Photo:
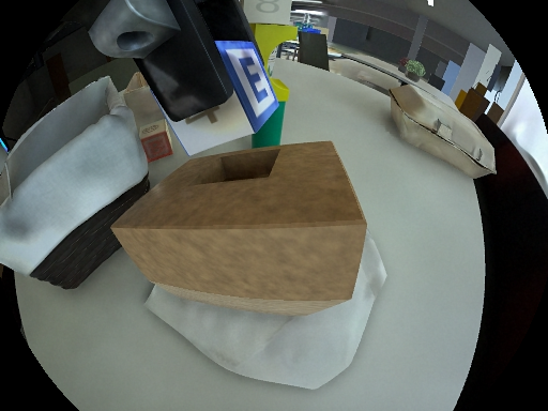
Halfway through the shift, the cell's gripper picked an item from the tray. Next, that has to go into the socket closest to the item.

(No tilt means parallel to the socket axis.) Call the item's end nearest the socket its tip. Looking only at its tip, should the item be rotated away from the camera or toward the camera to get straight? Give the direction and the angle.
Toward the camera, 5°
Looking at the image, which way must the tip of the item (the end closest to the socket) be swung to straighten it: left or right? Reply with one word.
left
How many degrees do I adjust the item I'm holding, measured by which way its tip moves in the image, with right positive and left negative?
-13°
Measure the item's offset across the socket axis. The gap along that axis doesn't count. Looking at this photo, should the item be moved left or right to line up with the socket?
It should be moved left.
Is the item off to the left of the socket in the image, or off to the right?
It's off to the right.
